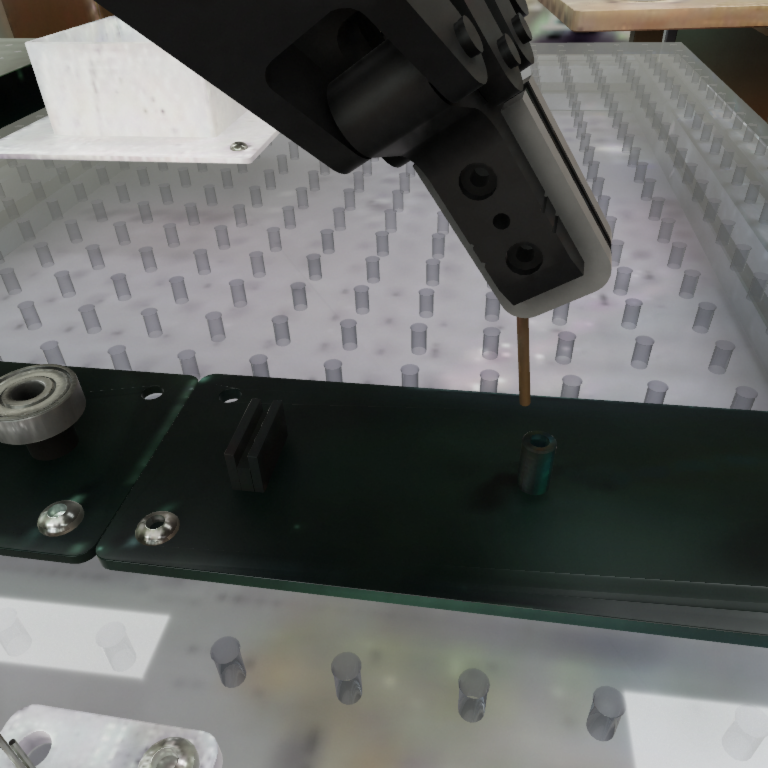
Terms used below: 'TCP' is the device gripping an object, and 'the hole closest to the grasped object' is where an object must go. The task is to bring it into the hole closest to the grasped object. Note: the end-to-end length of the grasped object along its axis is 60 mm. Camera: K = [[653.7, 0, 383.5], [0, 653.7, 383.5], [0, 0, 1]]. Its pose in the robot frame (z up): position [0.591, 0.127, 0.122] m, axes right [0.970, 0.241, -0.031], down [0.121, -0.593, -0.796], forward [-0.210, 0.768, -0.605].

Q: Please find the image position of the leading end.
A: (525, 403)
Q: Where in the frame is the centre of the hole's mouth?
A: (539, 440)
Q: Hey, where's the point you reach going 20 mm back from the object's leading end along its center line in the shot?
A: (523, 330)
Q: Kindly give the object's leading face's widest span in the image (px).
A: 11 px
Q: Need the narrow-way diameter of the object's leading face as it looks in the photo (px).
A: 7 px
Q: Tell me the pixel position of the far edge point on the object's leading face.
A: (525, 400)
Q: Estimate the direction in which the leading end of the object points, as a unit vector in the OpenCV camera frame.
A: [0.15, 0.80, 0.58]
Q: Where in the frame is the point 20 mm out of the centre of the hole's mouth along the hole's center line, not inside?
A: (550, 371)
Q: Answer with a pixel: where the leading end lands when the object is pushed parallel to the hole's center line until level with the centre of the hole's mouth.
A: (522, 425)
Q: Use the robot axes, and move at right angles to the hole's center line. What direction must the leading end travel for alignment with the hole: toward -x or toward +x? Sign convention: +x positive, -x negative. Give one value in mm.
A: 4.3
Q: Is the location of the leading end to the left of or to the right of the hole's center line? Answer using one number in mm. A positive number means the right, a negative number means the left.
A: -4.4
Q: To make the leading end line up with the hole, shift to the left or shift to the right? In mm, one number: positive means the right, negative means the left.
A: 4.4
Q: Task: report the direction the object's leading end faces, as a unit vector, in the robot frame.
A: [0.12, 0.00, -0.99]
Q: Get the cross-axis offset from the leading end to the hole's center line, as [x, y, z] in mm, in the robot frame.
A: [4.3, -4.5, 0.0]
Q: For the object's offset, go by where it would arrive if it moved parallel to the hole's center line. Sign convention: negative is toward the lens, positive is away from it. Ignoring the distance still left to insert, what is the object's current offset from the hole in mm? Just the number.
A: 4.4
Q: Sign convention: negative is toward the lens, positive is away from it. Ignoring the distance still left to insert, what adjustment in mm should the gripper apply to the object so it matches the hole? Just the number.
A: -4.4
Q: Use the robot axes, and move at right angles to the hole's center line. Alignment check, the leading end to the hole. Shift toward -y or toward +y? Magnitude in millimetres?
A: -y, 4.5 mm
